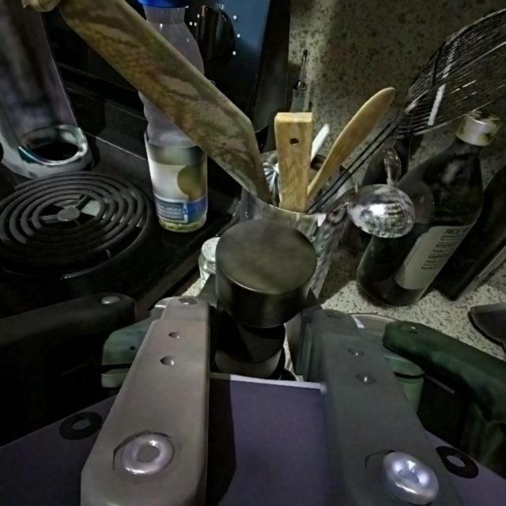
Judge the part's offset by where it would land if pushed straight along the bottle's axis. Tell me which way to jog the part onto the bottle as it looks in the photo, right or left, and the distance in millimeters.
Left, 1.5 millimeters

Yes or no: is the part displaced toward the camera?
No

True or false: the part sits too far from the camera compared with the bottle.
True
